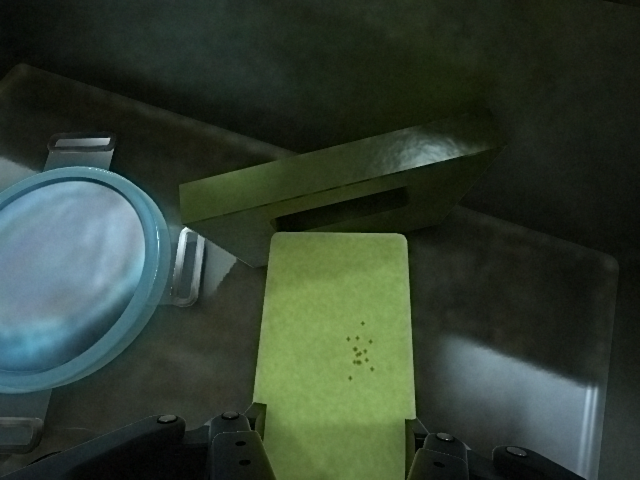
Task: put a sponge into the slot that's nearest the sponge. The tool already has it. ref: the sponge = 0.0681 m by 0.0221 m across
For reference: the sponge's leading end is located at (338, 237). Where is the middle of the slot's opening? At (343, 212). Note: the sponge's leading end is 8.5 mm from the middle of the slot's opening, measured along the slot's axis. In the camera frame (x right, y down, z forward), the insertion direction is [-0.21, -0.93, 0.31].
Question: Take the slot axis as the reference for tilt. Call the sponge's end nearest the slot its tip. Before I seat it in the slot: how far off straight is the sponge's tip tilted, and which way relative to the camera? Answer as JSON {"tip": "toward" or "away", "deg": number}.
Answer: {"tip": "away", "deg": 3}
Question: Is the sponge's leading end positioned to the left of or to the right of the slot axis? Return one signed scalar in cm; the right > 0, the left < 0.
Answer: -0.58
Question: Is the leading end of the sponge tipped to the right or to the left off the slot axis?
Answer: right
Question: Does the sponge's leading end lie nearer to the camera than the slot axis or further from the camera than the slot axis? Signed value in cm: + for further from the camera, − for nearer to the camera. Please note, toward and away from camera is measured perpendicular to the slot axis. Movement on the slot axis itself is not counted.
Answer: 1.12
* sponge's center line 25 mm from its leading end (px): (336, 284)
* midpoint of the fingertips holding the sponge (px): (331, 421)
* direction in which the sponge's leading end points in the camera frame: [0.05, -0.95, 0.32]
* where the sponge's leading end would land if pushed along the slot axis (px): (334, 222)
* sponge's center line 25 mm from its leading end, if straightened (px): (349, 283)
